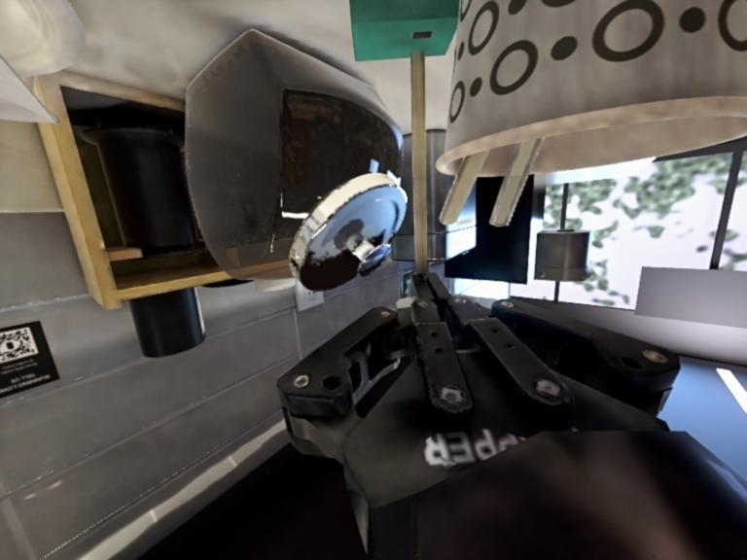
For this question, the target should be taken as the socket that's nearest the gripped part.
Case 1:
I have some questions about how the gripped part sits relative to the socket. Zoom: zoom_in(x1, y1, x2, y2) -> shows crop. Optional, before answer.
zoom_in(360, 20, 460, 120)
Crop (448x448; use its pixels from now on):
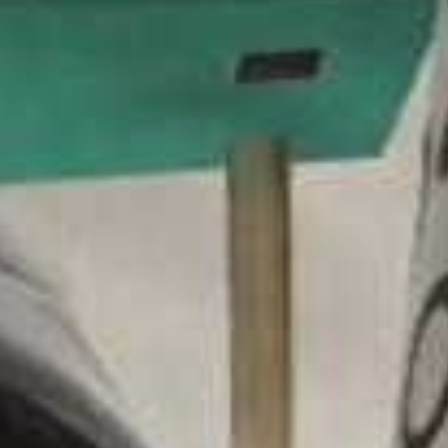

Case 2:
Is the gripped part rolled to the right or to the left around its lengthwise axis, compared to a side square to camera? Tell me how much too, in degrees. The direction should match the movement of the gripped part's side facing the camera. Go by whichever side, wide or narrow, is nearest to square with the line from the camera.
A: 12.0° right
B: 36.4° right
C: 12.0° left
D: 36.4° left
A

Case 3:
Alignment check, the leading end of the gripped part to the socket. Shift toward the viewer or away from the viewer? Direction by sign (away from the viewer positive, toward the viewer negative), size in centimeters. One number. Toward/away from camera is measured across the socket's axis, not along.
-0.31

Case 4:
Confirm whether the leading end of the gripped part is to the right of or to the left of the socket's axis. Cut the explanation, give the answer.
Left

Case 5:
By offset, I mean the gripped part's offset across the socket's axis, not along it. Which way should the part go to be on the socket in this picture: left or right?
right
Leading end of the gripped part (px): (258, 142)
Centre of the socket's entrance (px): (279, 66)
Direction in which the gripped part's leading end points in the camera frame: [-0.06, -0.97, -0.22]

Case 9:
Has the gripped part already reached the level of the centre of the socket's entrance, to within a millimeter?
No
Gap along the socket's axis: 0.55 cm
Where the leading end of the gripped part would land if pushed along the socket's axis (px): (257, 87)
